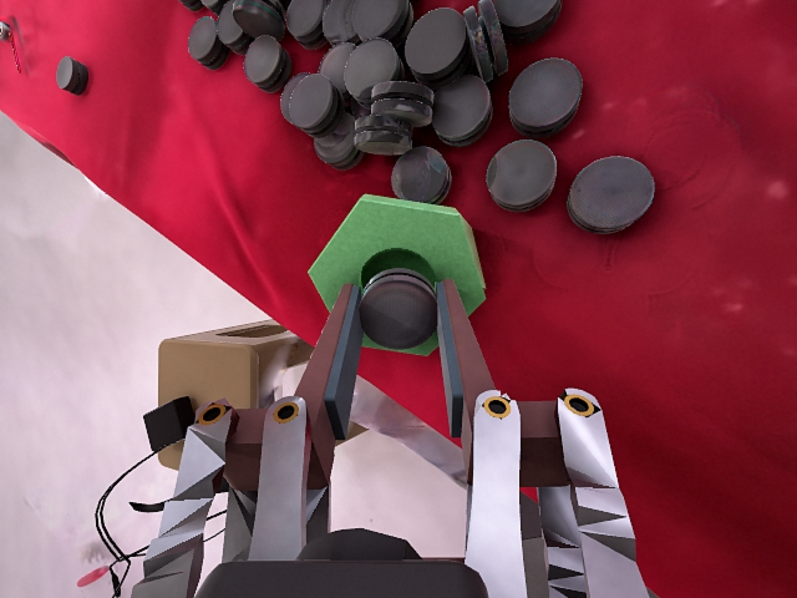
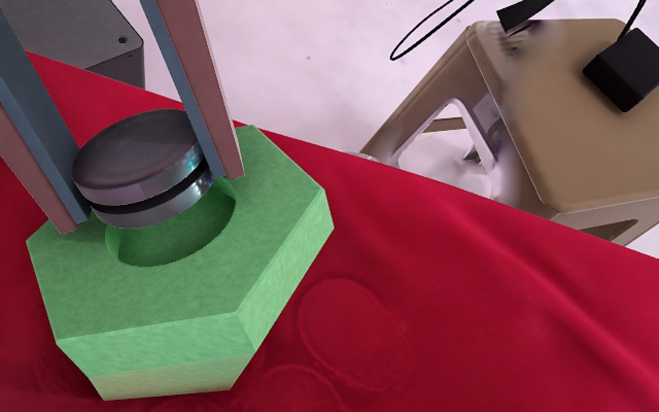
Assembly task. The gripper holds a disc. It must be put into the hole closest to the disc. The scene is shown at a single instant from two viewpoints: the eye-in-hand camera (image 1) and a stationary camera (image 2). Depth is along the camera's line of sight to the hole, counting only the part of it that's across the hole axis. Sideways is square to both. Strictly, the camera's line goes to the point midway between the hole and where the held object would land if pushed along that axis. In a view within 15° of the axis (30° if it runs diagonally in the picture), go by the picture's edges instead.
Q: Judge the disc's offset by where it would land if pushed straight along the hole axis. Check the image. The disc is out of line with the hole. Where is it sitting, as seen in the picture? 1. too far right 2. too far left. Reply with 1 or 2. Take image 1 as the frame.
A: 1
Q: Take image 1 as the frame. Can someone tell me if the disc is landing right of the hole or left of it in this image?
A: It's landing right of it.
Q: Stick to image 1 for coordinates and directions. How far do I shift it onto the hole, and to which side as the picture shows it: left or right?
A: 1.7 mm to the left
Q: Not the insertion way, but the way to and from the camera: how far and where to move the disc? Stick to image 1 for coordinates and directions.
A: 4.9 mm closer to the camera
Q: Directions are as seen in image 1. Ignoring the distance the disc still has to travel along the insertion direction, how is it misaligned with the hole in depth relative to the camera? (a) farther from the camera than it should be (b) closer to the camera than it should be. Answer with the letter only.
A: a
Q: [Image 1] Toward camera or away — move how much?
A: 4.9 mm toward the camera.
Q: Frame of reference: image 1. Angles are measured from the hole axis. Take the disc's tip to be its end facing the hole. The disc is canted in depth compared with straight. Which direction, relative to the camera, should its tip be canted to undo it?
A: Away from the camera
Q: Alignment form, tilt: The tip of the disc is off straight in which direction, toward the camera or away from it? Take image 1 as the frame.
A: The tip is off straight by 2° toward the camera.
